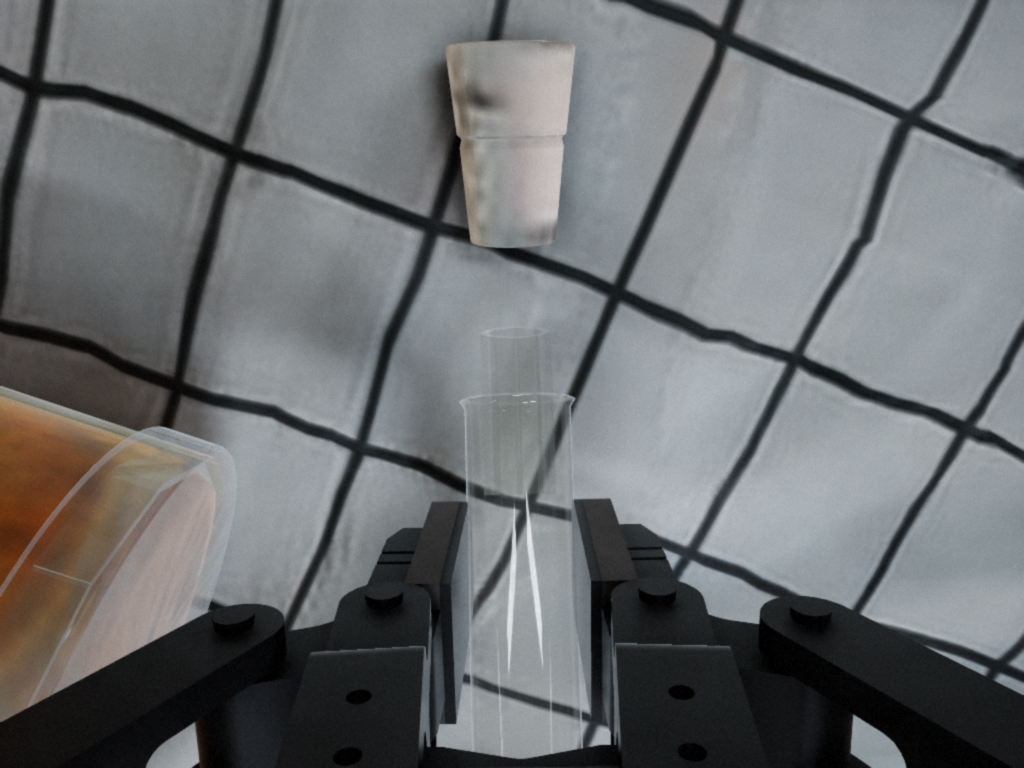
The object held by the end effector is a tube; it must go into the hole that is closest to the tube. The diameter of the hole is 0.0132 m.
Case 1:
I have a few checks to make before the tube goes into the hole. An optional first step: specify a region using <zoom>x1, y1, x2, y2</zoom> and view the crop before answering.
<zoom>350, 110, 740, 500</zoom>
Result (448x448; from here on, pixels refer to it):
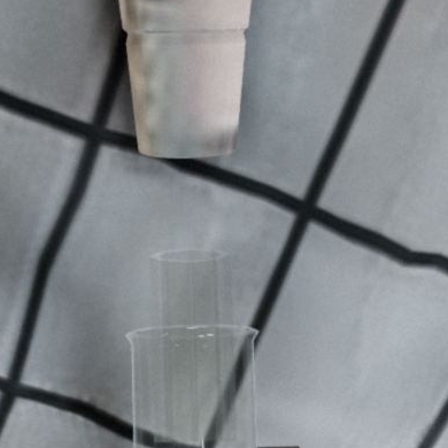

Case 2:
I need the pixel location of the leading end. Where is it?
(190, 255)

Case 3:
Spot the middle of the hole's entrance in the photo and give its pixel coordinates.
(187, 151)

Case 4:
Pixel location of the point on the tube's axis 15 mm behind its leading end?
(192, 349)

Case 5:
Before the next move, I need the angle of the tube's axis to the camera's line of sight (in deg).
80

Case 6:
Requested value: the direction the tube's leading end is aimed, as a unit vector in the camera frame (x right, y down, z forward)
[-0.03, -0.99, 0.11]

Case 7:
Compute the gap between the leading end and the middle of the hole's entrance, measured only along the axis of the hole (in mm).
17

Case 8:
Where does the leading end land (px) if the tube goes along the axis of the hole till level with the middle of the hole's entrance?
(188, 149)

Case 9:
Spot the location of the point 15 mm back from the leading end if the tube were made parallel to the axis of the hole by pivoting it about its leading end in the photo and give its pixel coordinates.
(191, 344)

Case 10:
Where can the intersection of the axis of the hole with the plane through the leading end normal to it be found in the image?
(188, 258)

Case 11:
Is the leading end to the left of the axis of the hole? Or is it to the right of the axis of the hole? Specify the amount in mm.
0 mm

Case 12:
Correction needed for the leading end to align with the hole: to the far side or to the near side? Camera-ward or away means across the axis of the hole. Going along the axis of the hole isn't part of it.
near side

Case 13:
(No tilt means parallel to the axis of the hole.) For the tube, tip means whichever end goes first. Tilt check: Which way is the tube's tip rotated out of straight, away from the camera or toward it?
The tip is rotated 24° away from the camera.

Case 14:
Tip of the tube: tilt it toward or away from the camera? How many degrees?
Toward, 24°

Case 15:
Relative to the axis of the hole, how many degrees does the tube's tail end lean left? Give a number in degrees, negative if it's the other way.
-1
